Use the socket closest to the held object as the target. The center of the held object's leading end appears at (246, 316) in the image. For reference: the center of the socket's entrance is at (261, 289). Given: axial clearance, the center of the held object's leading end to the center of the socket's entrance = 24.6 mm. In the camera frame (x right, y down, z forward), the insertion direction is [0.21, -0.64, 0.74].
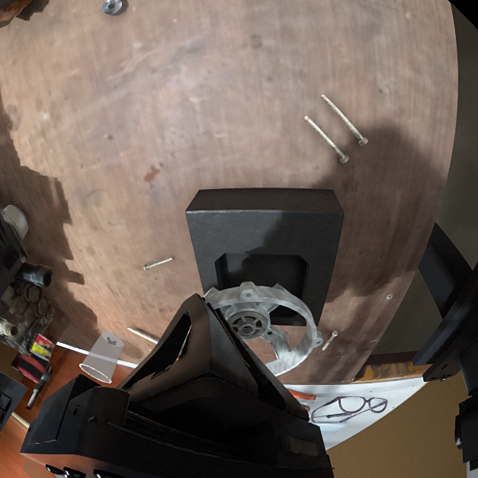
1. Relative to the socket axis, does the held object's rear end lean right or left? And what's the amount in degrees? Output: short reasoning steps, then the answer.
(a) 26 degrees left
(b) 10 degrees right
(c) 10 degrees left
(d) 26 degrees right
Leading end at (246, 316)
20 mm back along its center line: (247, 338)
If it were straight, that would be at (242, 339)
The difference has a component of 5.2 px right
At about 1.51 px/mm, that's 5.2 / 1.51 = 3.4 mm
Its rear end leans asin(3.4 / 20) = 10° that way, so its leading end points left
So: b
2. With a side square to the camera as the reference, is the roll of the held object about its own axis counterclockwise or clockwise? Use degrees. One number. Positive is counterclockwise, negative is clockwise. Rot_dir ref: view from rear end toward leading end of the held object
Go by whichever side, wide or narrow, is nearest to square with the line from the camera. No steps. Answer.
-3
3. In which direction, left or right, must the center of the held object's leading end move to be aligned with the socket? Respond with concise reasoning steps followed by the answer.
Leading end at (246, 316), socket at (261, 289)
Gap along the axis ≈ 24.6 mm
Pushed straight in, it lands at (249, 291)
Its miss has a component of 11.5 px left
Scale that way ≈ 1.28 px/mm
Offset = 11.5 / 1.28 = 9.0 mm
So: Right
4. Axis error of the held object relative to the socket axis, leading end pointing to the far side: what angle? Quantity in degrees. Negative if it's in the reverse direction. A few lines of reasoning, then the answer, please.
If it were straight, the held object would be seen about 53° from end-on
It's seen about 46° from end-on
Its rear end leans 53 - 46 = 7° to the near side, so its leading end points to the far side
So: 7
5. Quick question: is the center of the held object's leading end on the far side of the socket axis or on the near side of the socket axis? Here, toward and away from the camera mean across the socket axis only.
Far side
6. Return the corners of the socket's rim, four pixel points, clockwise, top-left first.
(212, 252), (311, 255), (300, 318), (223, 313)
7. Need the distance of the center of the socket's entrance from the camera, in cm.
18.8 cm
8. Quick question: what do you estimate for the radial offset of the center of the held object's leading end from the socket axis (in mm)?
9.9 mm
